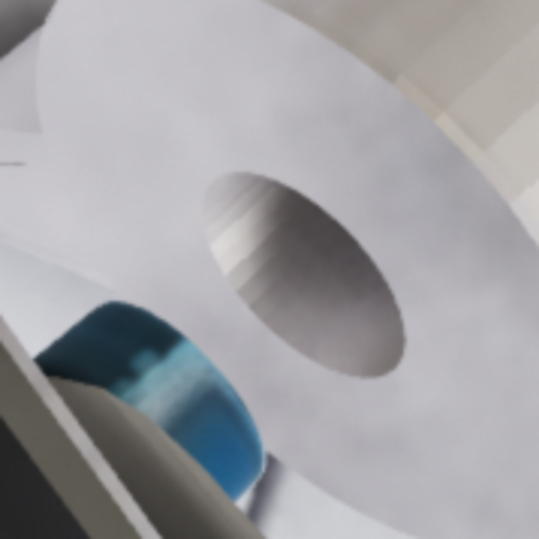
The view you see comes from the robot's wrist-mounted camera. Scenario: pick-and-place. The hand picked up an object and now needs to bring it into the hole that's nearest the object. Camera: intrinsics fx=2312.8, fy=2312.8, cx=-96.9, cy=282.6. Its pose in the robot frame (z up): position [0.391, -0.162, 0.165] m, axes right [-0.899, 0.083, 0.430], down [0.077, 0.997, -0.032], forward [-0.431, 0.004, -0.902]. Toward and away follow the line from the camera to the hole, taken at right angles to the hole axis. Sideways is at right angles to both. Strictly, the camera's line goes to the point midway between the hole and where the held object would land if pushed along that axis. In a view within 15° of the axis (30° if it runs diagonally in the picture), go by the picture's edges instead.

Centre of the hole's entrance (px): [300, 276]
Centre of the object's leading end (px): [178, 392]
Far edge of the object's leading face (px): [146, 421]
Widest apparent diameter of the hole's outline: 260 px
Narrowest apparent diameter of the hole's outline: 124 px
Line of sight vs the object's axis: 68°
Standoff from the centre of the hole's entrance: 13.7 mm
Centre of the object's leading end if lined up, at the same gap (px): [162, 406]
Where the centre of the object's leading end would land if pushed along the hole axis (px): [318, 259]
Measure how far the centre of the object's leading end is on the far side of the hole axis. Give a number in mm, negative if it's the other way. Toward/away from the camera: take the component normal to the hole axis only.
-3.3
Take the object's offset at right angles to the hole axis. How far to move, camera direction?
3.3 mm away from the camera.
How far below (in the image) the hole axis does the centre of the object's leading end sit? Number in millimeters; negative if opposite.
0.0
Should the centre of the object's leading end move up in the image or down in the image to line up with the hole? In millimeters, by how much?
0.0 mm
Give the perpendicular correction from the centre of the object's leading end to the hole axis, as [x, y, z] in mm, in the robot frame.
[-0.7, 1.0, -3.1]
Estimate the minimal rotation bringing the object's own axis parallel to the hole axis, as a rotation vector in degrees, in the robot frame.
[1, -2, 0]
